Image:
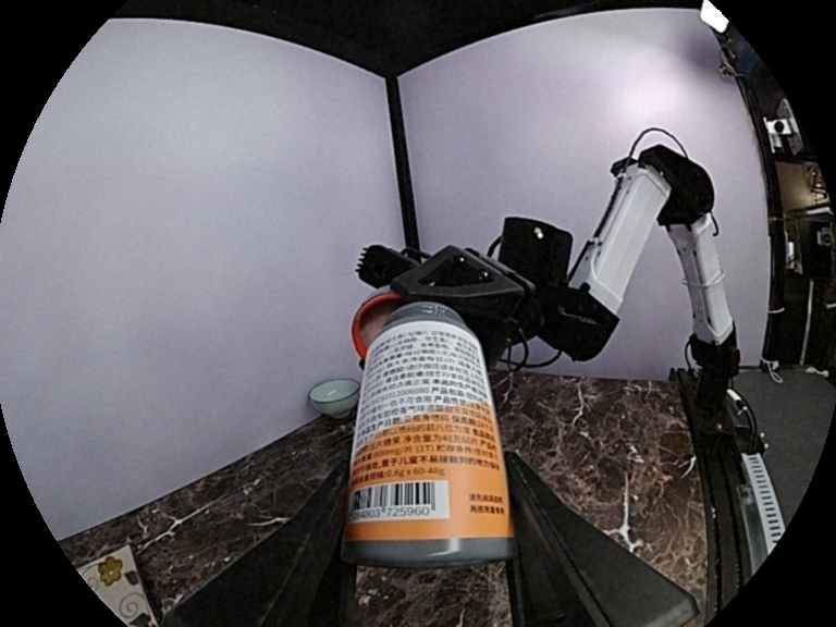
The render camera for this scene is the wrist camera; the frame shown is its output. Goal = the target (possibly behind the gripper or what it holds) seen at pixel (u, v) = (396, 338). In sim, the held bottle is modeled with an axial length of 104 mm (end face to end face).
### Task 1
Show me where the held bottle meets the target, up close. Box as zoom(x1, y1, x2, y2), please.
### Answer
zoom(210, 190, 620, 600)
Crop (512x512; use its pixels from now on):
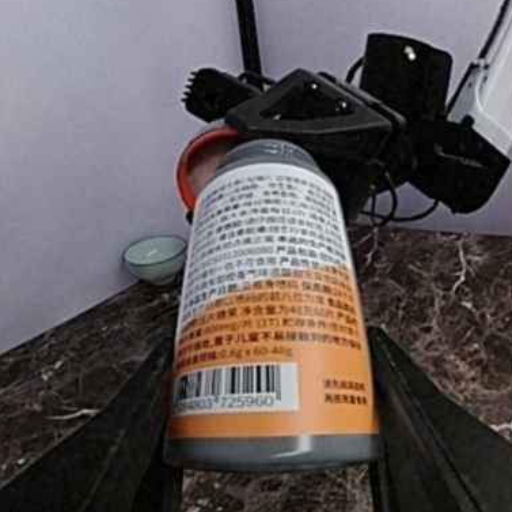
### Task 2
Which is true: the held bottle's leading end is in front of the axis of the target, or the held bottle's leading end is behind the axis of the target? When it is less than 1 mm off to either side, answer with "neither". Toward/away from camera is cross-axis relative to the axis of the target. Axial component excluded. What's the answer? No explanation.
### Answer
in front
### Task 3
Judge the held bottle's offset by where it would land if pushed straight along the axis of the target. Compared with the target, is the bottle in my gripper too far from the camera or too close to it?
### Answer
It's too close to the camera.
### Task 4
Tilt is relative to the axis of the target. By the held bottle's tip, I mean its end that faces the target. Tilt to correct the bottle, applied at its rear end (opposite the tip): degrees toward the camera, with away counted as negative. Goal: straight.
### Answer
15°
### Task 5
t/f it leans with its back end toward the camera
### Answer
false
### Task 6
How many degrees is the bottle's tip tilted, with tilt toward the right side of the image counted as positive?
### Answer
-2°
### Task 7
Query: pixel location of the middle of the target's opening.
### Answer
(233, 185)
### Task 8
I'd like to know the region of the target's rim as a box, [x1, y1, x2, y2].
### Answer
[181, 134, 286, 229]
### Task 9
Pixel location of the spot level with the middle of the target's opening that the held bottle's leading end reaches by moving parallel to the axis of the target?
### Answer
(266, 168)
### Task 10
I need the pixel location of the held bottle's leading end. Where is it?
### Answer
(267, 181)
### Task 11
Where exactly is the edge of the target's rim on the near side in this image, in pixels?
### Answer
(235, 134)
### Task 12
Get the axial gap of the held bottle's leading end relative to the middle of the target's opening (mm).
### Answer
11
